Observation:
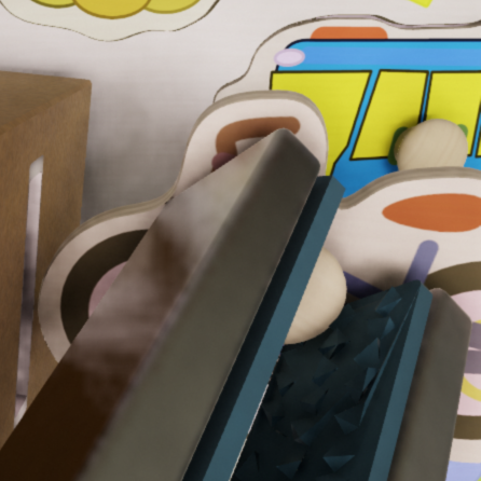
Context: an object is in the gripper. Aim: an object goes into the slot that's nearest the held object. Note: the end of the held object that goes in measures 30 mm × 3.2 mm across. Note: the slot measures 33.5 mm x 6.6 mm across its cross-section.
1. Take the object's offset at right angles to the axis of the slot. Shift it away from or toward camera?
Toward
